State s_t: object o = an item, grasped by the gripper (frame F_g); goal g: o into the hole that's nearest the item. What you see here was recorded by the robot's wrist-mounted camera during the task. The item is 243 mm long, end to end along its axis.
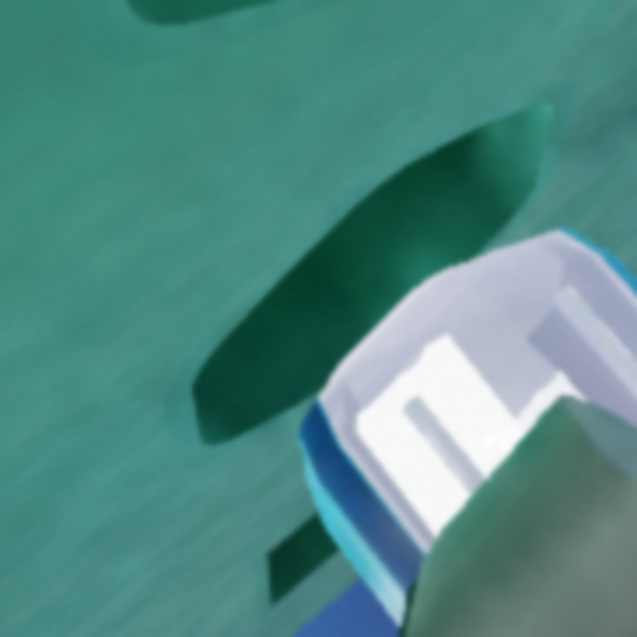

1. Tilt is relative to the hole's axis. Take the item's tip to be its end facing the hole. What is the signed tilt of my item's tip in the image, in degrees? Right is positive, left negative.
2°

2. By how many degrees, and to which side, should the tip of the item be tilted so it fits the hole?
2° to the left

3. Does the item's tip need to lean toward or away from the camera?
It needs to lean toward the camera.

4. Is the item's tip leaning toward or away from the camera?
It's leaning away from the camera.
